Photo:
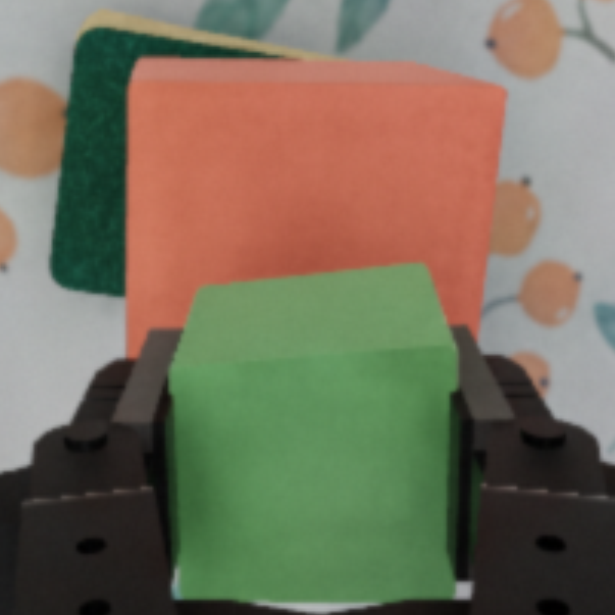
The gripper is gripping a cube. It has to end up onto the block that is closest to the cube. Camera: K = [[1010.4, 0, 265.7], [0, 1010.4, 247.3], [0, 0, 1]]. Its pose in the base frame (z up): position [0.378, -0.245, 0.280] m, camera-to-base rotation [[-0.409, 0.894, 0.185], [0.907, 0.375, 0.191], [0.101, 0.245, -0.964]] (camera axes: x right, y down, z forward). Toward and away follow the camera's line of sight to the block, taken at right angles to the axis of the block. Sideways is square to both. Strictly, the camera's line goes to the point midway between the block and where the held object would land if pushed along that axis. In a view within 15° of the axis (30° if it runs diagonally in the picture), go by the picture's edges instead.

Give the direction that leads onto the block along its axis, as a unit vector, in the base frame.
[0.00, 0.00, -1.00]
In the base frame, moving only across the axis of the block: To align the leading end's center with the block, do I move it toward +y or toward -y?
-y
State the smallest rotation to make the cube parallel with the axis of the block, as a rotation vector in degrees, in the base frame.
[-7, -2, 0]
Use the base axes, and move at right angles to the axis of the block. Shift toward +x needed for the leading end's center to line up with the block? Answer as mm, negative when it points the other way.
-11
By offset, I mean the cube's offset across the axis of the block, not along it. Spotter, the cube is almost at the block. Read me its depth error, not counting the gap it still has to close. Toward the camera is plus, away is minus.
-8 mm
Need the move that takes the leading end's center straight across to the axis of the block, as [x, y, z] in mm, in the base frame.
[-10.8, -1.0, 0.0]
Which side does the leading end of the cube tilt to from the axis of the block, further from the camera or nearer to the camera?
Further
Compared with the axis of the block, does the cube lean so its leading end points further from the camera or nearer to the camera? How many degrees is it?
Further, 4 deg
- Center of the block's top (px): x=312, y=272
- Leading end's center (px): x=312, y=372
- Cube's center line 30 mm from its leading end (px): x=317, y=449
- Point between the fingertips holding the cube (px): x=308, y=400
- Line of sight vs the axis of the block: 18 deg
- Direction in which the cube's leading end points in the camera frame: [0.02, -0.23, 0.97]
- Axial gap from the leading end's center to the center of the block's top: 25 mm
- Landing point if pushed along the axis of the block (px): x=293, y=325
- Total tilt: 7 deg
